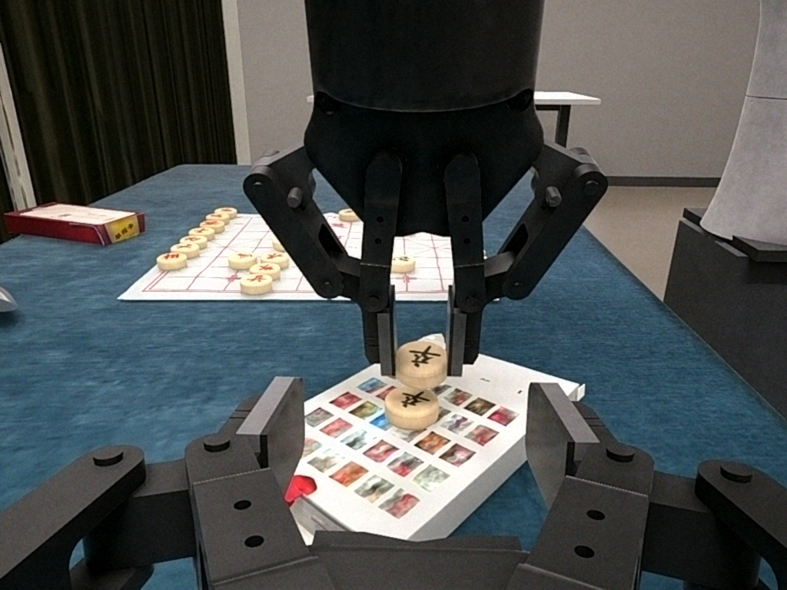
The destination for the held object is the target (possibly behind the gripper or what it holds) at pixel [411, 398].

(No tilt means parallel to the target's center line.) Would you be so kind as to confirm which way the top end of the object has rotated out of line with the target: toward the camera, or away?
Toward

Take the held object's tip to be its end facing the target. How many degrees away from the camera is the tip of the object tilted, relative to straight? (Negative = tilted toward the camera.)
10°

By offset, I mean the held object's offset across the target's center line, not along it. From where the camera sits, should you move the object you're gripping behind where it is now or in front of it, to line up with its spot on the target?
In front

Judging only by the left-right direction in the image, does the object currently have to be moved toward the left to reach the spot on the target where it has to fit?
Yes
